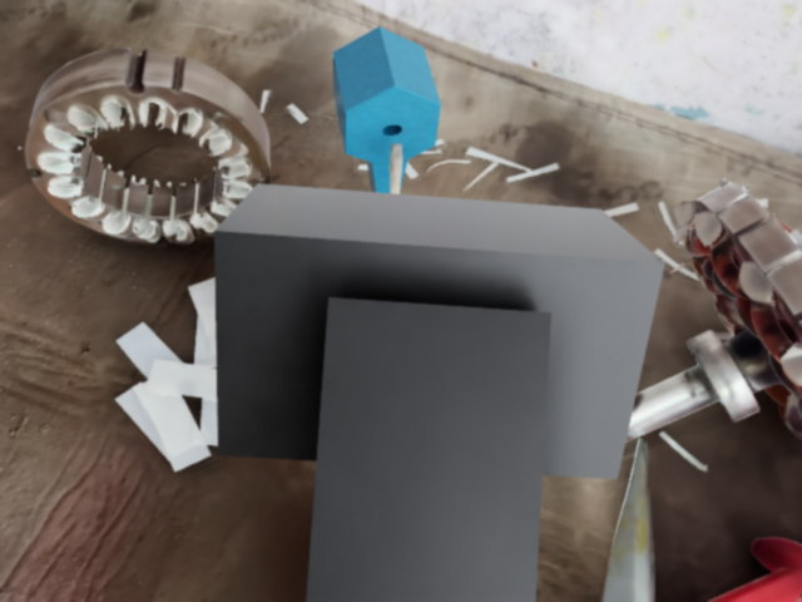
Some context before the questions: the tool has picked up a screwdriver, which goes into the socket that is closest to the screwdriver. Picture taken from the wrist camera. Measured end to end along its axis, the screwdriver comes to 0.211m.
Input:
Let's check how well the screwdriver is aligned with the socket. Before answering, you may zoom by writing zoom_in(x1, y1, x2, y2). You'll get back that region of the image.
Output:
zoom_in(330, 100, 460, 230)
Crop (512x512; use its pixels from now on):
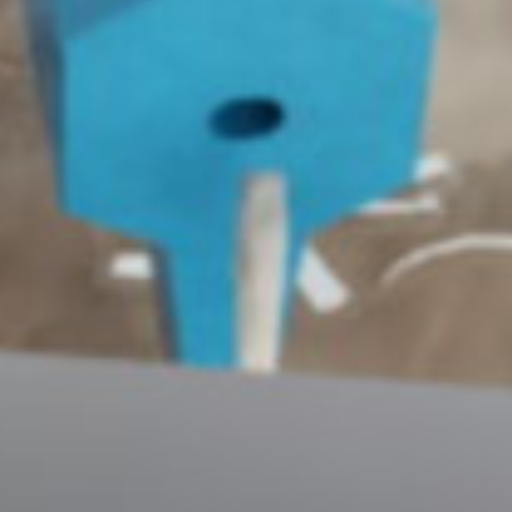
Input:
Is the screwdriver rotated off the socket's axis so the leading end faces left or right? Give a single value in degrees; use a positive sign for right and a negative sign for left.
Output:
12.0
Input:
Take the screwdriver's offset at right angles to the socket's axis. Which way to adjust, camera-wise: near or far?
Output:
Far.
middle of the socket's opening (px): (246, 119)
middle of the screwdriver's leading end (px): (264, 173)
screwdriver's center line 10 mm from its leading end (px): (260, 252)
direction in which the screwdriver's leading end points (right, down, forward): [0.03, -0.85, 0.52]
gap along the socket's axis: 10 mm
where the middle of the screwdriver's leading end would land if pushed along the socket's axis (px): (246, 102)
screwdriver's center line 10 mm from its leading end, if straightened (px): (283, 249)
